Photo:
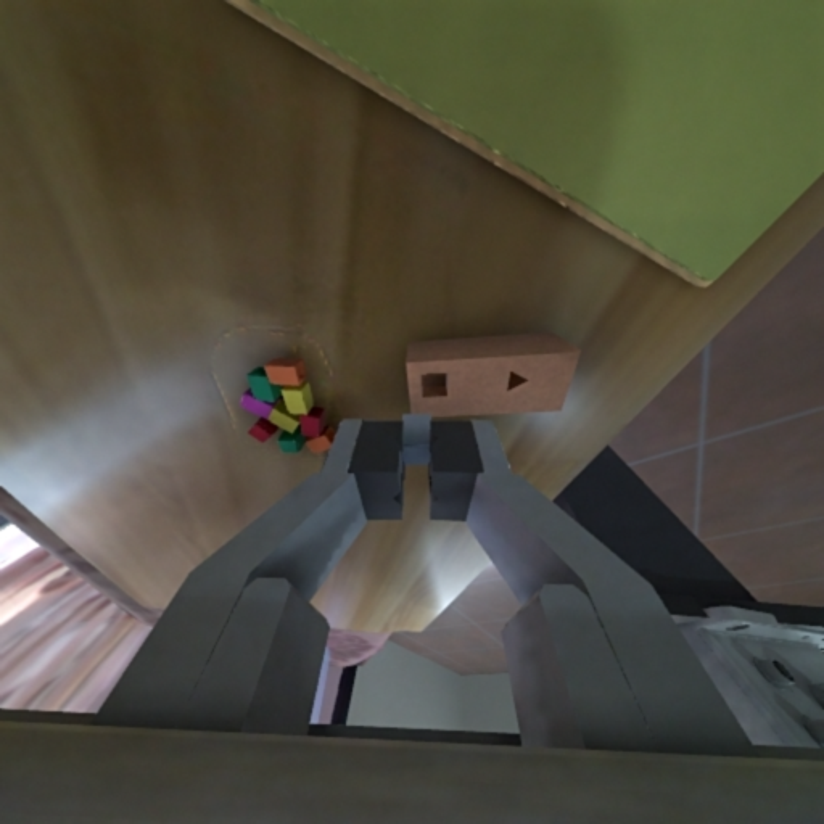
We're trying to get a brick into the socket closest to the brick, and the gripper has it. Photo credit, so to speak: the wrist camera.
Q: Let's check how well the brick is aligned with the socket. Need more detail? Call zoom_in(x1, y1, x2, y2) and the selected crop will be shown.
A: zoom_in(340, 340, 510, 510)
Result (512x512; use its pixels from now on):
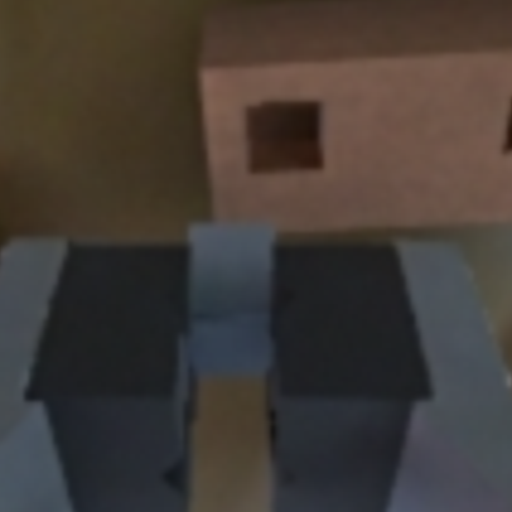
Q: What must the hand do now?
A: Swing the brick's rear end 5 degrees toward the viewer, pivoting on its leading end. Twist it 3 degrees anticlockwise, as seen from its rear end. Move the brick 5.6 mm to the right and 4.1 mm toward the viewer. Then slide it straight in.
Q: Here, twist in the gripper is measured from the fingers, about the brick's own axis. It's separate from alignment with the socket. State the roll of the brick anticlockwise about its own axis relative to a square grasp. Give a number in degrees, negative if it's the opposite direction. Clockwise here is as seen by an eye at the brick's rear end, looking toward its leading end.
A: 1
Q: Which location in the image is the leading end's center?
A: (232,254)
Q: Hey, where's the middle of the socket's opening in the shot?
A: (284,138)
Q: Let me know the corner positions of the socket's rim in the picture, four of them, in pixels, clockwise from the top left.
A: (243,104), (324,99), (323,169), (247,173)
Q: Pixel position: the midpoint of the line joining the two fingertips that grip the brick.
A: (231,287)
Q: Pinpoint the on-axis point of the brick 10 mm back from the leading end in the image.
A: (231,336)
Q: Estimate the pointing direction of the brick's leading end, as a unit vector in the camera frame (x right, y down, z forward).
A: [0.03, -0.63, 0.77]
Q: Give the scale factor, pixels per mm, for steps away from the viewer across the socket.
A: 8.3
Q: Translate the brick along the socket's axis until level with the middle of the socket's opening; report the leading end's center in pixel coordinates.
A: (234,173)
